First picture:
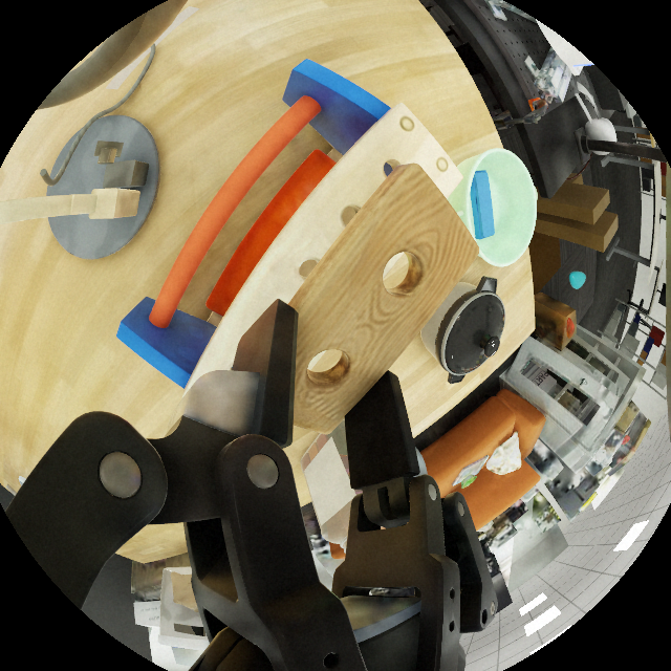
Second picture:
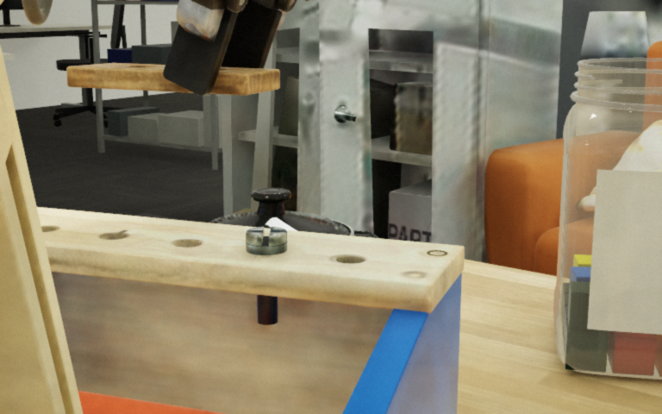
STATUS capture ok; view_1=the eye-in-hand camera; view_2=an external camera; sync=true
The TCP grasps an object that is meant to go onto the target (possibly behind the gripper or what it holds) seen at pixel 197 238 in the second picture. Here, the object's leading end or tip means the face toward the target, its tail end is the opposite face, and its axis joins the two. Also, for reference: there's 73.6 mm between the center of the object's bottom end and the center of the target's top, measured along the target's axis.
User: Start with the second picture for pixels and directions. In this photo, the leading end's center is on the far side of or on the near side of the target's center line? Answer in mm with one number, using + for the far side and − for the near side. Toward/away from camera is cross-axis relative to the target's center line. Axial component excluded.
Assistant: -8.8
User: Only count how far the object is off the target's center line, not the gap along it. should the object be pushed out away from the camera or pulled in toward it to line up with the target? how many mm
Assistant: pushed out away from the camera, 8.8 mm
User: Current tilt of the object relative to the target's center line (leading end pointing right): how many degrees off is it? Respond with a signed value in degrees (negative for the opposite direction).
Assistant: -1.1
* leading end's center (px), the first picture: (356, 309)
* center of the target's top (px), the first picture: (320, 279)
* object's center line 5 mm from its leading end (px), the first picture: (362, 316)
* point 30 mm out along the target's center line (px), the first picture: (335, 294)
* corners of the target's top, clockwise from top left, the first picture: (401, 101), (464, 177), (262, 433), (180, 400)
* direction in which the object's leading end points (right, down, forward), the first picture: [-0.31, -0.46, 0.83]
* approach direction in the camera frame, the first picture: [-0.30, -0.45, 0.84]
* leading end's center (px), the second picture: (174, 88)
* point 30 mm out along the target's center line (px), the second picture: (195, 177)
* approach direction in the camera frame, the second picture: [0.00, 0.98, 0.22]
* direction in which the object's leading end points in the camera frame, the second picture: [-0.02, 0.98, 0.20]
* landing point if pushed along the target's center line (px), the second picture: (179, 244)
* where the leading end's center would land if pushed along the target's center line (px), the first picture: (308, 264)
